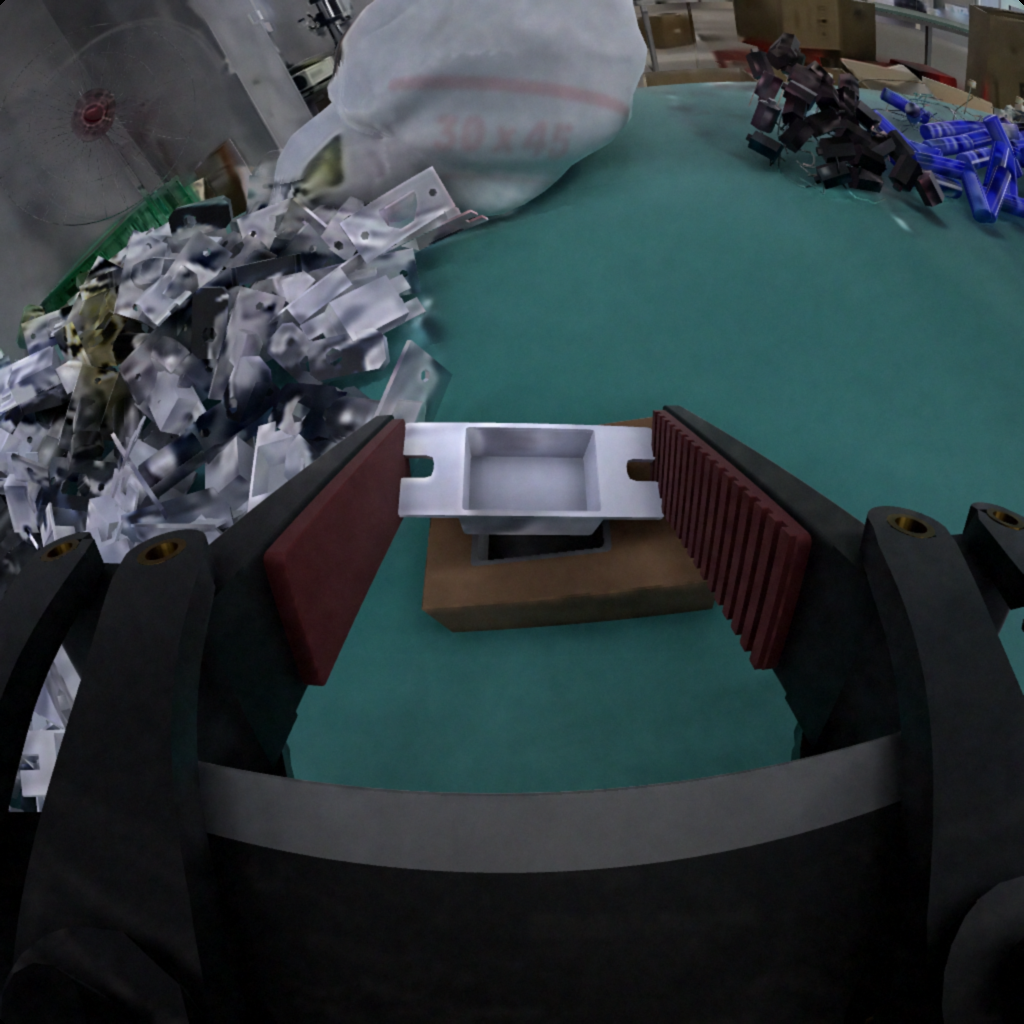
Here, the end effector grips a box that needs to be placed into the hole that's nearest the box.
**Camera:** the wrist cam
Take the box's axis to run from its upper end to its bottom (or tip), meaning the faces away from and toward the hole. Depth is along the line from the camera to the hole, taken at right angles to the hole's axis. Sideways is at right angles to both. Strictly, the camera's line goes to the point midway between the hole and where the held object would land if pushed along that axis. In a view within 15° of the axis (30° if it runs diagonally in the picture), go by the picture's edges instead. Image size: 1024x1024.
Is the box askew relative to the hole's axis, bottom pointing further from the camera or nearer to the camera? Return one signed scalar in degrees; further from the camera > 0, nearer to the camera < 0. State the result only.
+13
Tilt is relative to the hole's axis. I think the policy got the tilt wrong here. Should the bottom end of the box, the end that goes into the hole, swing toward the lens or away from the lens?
toward
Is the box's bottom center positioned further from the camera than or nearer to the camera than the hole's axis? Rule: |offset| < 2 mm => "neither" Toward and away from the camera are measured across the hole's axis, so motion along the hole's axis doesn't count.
neither
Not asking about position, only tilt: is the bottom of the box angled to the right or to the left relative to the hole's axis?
left
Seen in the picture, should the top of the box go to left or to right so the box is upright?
left
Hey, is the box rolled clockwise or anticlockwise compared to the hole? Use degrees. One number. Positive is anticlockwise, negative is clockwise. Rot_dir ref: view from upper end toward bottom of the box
0
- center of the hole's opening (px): (538,513)
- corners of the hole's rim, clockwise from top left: (481,484), (597,467), (604,547), (477,561)
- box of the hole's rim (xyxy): [477, 467, 604, 561]
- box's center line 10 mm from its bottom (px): (530,476)
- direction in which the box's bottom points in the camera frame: [-0.03, 0.39, 0.92]
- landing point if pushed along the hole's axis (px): (537,515)
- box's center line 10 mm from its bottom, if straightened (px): (517,472)
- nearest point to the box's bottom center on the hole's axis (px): (528,492)
